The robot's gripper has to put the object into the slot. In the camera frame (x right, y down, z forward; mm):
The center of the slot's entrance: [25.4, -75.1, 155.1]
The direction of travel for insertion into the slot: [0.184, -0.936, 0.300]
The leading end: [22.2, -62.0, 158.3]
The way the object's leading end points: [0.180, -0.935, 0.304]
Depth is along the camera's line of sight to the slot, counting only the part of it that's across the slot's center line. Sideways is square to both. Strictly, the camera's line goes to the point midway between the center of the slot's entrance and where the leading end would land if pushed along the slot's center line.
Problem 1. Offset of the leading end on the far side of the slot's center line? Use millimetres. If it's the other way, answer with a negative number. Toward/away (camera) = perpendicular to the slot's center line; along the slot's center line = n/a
7.0
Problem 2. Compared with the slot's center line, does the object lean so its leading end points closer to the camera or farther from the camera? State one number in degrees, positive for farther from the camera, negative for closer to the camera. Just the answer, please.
0
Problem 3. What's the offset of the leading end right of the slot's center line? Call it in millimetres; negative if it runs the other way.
-1.1
